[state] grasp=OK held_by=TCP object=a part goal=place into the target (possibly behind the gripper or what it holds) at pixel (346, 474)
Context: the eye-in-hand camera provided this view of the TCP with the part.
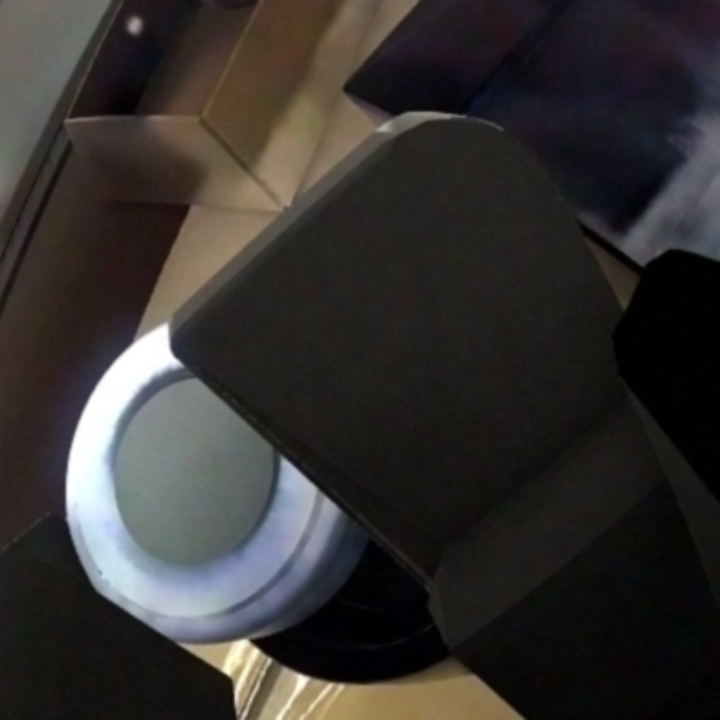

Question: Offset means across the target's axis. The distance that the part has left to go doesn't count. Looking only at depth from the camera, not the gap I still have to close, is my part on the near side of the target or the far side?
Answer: It's on the far side.

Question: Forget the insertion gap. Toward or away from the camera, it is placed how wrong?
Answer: Too far away from the camera

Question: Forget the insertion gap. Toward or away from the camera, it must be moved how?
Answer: Toward the camera

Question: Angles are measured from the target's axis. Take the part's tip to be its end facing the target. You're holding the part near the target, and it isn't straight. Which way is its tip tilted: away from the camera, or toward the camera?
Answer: away

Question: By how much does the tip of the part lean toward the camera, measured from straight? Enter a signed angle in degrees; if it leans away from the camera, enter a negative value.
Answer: -9.5°

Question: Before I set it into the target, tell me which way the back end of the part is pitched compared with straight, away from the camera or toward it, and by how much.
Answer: Toward the camera by 9.5°

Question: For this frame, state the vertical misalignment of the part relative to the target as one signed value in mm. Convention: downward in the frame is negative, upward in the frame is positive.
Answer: -7.4 mm
